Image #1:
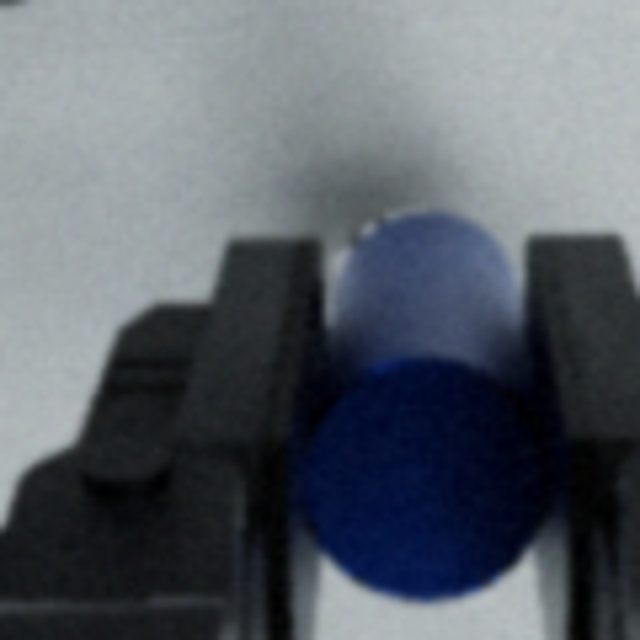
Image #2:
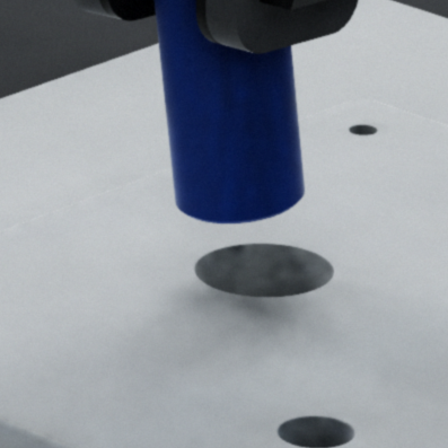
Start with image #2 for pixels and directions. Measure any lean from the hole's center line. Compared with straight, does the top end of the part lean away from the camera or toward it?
toward

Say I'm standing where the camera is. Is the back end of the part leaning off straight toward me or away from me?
Toward

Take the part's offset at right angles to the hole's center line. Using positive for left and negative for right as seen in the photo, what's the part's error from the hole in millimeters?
+3.2 mm

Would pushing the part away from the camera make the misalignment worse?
No

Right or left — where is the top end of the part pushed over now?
It is pushed over to the left.

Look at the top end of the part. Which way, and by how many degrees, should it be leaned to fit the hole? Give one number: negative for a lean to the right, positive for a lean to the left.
-6°
